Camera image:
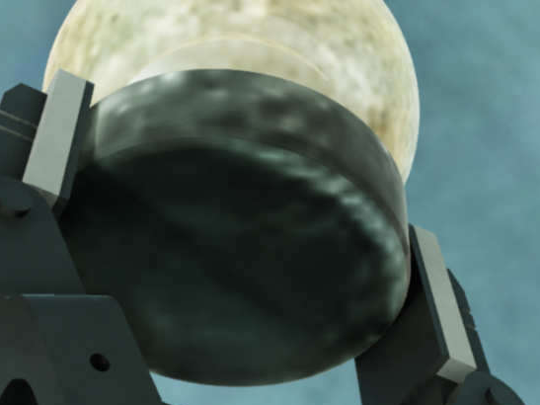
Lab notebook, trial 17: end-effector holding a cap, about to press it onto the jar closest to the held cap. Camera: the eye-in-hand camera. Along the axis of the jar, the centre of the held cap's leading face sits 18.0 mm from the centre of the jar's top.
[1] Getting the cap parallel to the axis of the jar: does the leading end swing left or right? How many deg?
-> 4.1° left
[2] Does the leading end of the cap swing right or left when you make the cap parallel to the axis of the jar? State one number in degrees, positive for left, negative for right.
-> 4.1
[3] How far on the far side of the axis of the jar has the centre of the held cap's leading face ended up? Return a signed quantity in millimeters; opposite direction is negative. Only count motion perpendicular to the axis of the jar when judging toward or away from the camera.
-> 0.8
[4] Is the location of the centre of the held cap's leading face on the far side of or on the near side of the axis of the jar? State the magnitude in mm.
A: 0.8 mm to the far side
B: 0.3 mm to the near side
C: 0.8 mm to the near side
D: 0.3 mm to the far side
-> A
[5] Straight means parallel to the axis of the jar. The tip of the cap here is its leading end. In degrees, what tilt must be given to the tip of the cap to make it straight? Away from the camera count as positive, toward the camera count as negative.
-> +27.3°
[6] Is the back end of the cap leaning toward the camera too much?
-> No
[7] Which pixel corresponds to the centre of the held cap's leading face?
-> (226, 206)
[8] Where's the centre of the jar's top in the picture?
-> (229, 173)
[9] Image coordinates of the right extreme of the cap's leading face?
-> (404, 219)
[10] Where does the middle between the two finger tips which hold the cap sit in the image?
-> (227, 193)
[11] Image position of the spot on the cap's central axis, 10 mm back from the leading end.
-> (221, 248)
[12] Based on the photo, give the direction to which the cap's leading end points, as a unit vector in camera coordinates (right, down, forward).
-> [0.09, -0.60, 0.79]
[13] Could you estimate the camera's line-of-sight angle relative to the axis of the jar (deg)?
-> 17.0
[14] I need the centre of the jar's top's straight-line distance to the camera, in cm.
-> 20.5 cm
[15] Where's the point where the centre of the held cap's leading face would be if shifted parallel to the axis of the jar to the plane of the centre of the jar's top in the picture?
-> (226, 177)
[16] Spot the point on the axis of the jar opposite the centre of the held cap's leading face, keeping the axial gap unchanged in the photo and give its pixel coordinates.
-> (228, 202)
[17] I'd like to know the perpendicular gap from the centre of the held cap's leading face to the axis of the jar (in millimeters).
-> 0.9
